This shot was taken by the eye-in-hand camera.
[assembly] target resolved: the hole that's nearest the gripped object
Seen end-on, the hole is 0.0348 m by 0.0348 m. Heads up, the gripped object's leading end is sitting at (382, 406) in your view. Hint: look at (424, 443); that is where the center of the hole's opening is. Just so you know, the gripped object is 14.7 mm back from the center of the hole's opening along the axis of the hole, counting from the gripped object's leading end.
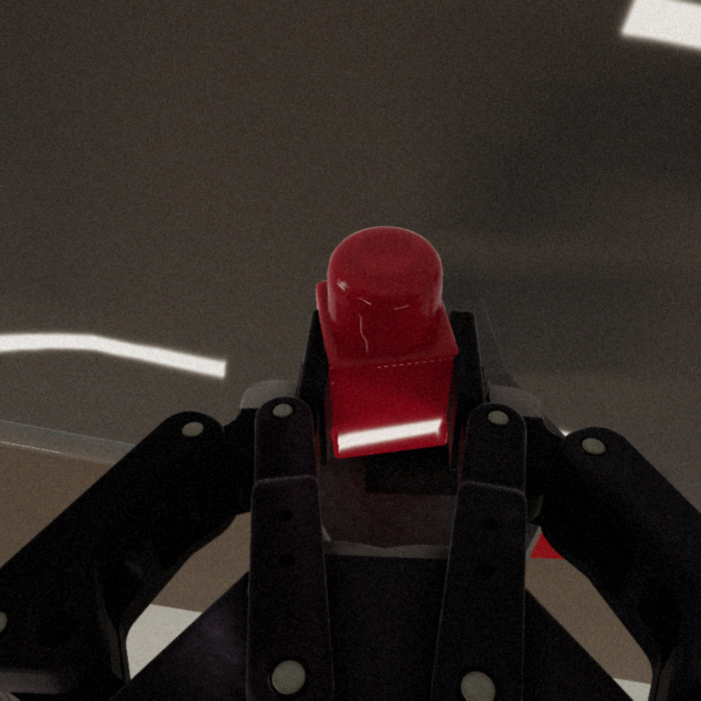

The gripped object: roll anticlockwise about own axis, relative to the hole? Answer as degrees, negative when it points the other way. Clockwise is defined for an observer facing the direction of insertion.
11
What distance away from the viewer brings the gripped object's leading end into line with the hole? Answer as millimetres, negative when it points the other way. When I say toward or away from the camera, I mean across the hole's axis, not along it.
-1.4
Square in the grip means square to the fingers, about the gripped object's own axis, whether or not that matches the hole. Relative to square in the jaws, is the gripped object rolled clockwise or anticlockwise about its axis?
anticlockwise
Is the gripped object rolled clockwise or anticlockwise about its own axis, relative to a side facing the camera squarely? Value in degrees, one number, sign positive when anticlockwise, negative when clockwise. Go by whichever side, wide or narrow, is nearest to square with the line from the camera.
10
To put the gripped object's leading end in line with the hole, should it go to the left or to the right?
right
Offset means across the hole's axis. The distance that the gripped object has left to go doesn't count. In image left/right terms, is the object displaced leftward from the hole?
Yes
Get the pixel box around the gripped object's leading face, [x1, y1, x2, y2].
[322, 360, 448, 459]
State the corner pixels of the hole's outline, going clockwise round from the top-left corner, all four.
(368, 396), (477, 399), (487, 496), (364, 492)
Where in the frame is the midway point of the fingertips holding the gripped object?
(391, 336)
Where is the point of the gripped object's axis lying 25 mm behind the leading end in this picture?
(383, 348)
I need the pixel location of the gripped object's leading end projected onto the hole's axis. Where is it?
(427, 414)
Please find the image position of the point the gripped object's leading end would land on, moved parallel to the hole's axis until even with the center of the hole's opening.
(381, 436)
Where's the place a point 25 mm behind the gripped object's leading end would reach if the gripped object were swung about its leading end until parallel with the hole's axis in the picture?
(384, 348)
